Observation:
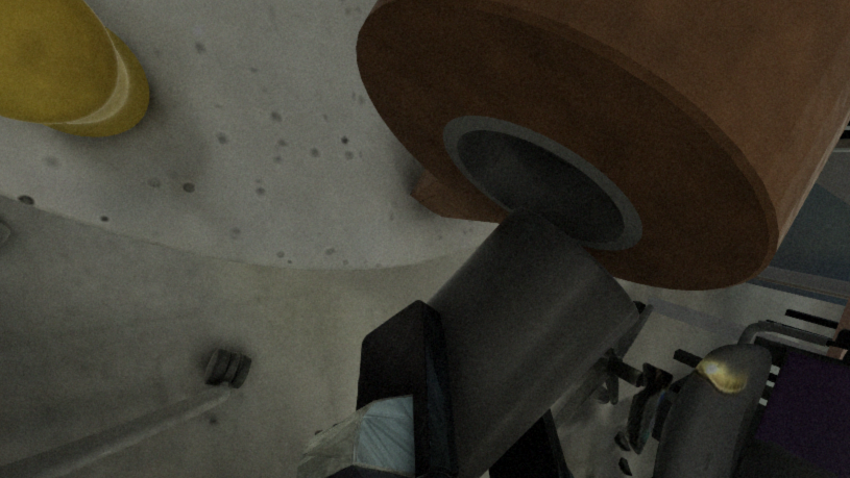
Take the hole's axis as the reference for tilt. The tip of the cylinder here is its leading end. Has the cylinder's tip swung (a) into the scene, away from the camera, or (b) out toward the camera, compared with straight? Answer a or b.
b

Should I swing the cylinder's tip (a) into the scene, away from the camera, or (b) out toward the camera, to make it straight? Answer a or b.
a

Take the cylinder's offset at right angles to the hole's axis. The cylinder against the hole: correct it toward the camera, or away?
toward the camera

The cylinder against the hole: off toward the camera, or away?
away

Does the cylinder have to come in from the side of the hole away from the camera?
Yes

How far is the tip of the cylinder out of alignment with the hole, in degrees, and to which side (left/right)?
13.9 degrees, right

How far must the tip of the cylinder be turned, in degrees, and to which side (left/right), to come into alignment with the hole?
13.9 degrees, left

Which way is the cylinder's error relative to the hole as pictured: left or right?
Right

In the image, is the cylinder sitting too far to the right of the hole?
Yes

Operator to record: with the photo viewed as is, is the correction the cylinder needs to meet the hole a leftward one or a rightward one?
Leftward
